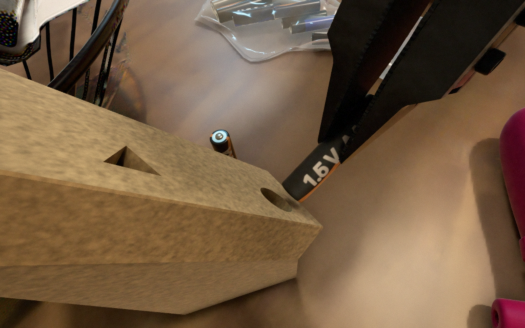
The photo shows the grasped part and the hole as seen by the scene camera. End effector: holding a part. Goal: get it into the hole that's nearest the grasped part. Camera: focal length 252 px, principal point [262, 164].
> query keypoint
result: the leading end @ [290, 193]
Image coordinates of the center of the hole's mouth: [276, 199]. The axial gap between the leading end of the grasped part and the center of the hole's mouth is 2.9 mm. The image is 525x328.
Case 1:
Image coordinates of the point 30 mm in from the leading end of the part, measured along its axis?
[350, 133]
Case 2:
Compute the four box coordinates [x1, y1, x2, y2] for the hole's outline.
[260, 187, 292, 212]
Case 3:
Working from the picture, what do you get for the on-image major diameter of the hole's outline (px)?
38 px
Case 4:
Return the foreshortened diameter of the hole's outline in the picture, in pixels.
11 px
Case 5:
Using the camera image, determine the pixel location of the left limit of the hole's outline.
[260, 188]
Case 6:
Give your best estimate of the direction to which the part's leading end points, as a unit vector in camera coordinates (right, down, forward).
[-0.67, 0.72, 0.16]
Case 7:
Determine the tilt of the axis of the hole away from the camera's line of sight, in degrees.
74 degrees
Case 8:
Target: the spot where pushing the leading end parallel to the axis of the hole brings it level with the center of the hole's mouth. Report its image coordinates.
[286, 200]
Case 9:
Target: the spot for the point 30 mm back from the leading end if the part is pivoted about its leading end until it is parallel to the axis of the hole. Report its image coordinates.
[340, 125]
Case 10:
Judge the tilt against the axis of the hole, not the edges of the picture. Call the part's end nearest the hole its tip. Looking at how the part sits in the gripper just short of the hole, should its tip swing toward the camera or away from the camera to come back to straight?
Its tip should swing 4° away from the camera.
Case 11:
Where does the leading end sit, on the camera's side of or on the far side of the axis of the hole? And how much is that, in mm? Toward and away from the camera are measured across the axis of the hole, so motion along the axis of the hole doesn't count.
Far side, 6.9 mm
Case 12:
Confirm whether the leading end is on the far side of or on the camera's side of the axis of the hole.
Far side
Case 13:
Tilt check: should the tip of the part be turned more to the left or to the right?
right
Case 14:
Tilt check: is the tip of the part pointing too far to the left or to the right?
left
